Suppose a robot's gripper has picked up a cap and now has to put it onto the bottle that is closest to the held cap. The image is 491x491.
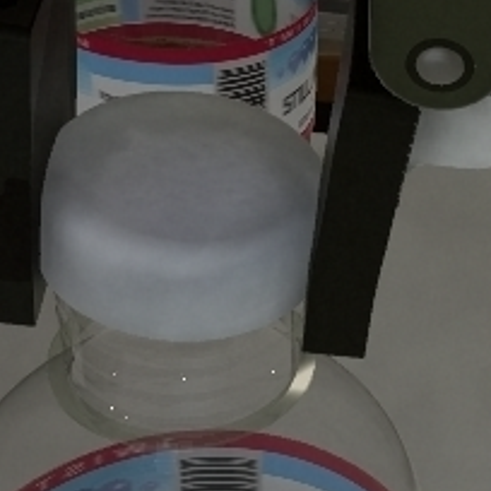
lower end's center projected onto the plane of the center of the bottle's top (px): (186, 274)
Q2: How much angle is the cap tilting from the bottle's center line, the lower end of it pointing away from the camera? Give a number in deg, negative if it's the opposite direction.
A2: 4
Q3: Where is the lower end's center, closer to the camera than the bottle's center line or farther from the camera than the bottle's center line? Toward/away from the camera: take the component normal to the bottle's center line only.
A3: farther
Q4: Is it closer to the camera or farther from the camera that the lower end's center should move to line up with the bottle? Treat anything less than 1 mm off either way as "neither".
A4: closer
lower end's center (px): (185, 247)
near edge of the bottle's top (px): (186, 360)
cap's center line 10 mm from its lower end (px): (190, 178)
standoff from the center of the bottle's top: 3.8 mm
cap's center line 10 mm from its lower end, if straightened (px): (183, 173)
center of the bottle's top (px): (184, 287)
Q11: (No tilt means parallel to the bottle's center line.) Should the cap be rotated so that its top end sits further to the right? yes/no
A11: no
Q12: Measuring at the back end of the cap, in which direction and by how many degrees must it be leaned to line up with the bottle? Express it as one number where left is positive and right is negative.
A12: +4°
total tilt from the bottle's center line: 5°
